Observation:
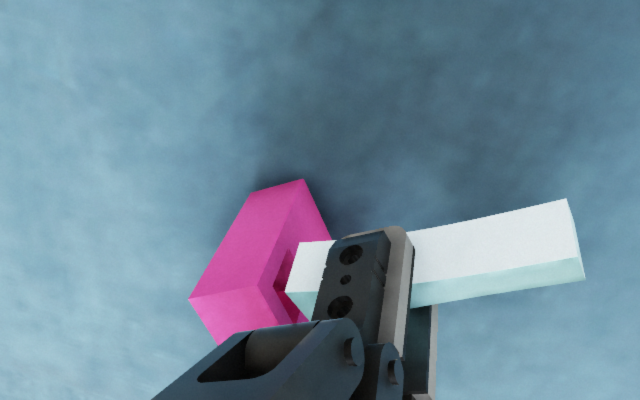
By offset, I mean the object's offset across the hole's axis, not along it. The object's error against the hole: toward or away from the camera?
Toward
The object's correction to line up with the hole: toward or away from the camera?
Away
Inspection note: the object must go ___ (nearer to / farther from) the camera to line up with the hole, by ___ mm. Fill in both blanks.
Farther from, 6 mm
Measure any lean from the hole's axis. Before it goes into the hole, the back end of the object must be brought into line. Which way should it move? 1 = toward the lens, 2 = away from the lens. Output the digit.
2
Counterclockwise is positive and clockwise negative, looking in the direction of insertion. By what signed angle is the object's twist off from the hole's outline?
+11°
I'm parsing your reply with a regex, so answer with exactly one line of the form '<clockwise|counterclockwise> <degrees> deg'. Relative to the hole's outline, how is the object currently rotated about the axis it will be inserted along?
counterclockwise 11 deg
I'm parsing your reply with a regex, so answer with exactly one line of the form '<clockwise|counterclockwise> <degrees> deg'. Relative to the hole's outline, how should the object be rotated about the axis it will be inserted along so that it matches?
clockwise 11 deg
